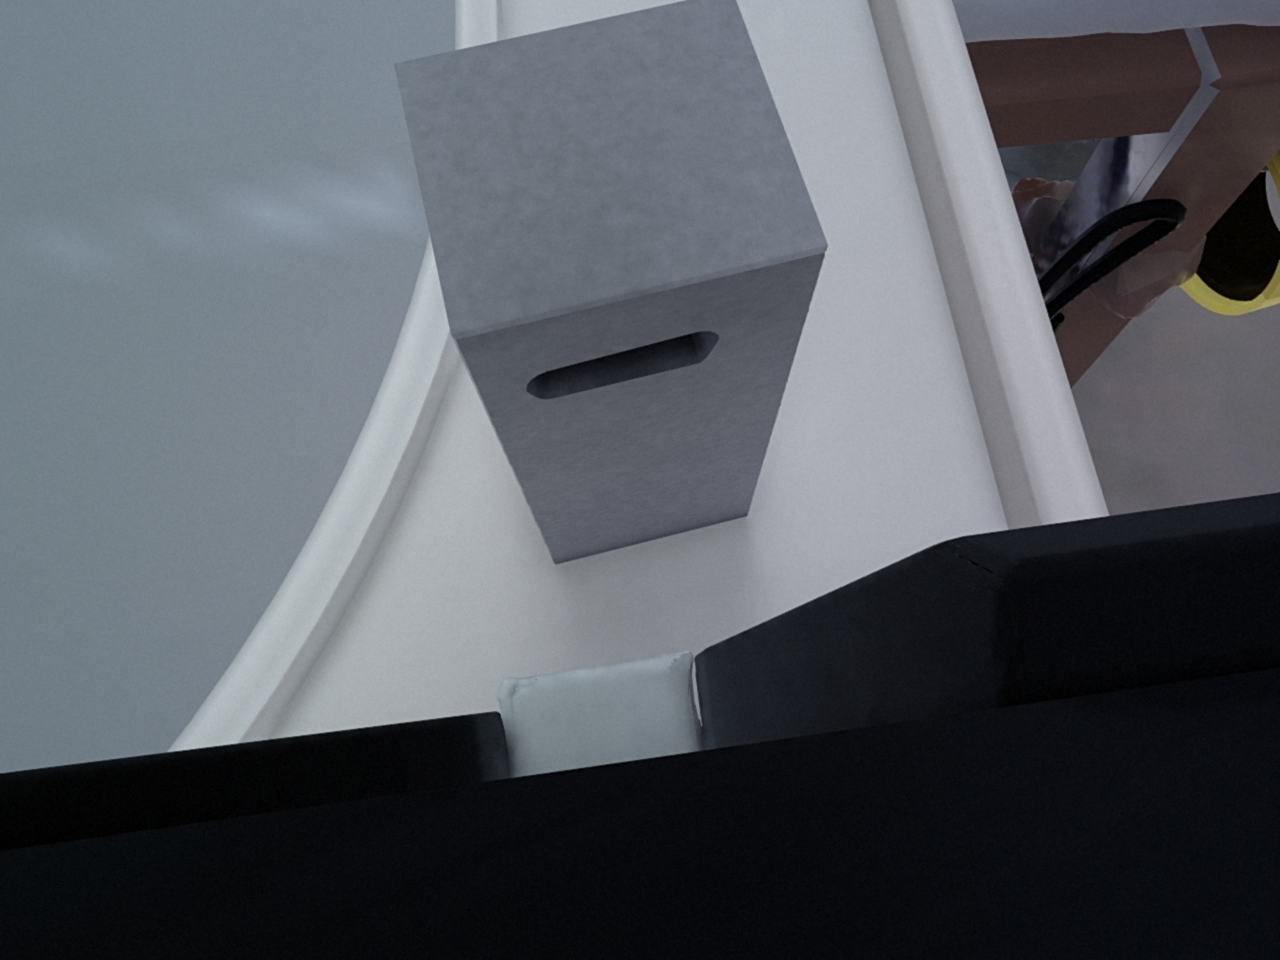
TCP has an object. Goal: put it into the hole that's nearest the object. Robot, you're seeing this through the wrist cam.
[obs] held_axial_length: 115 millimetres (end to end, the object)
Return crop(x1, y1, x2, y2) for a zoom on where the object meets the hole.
crop(180, 200, 900, 920)
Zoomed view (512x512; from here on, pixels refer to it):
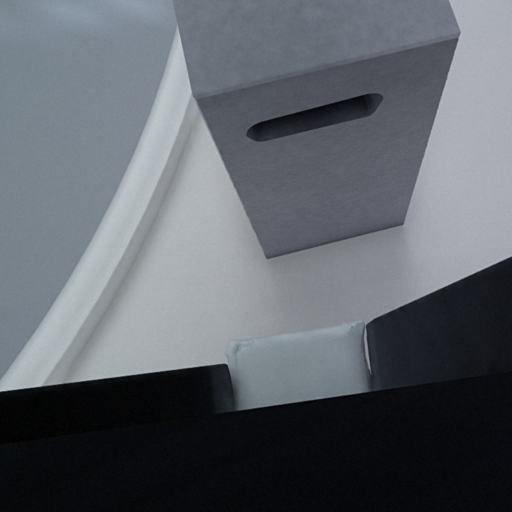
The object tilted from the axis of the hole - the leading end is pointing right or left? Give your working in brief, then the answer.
Leading end at (294, 328)
10 mm back along its center line: (301, 393)
If it were straight, that would be at (309, 392)
The difference has a component of 7.2 px left
At about 6.56 px/mm, that's 7.2 / 6.56 = 1.1 mm
Its back end leans asin(1.1 / 10) = 6° that way, so its leading end points right
Final answer: Right
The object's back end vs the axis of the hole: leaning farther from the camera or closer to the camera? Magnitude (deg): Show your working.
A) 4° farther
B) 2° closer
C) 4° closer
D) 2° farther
Leading end at (294, 328)
10 mm back along its center line: (301, 393)
If it were straight, that would be at (309, 392)
The difference has a component of 0.4 px closer to the camera
At about 0.57 px/mm, that's 0.4 / 0.57 = 0.7 mm
Its back end leans asin(0.7 / 10) = 4° that way, so its leading end points farther from the camera
Final answer: C
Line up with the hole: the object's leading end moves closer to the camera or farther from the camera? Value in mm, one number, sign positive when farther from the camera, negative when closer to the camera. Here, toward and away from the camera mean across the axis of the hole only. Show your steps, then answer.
Leading end at (294, 328), hole at (314, 118)
Gap along the axis ≈ 33.7 mm
Pushed straight in, it lands at (249, 140)
Its miss has a component of 6.1 px farther from the camera
Scale that way ≈ 2.51 px/mm
Offset = 6.1 / 2.51 = 2.4 mm
Final answer: -2.4
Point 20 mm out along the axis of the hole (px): (344, 225)
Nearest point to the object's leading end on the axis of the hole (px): (367, 307)
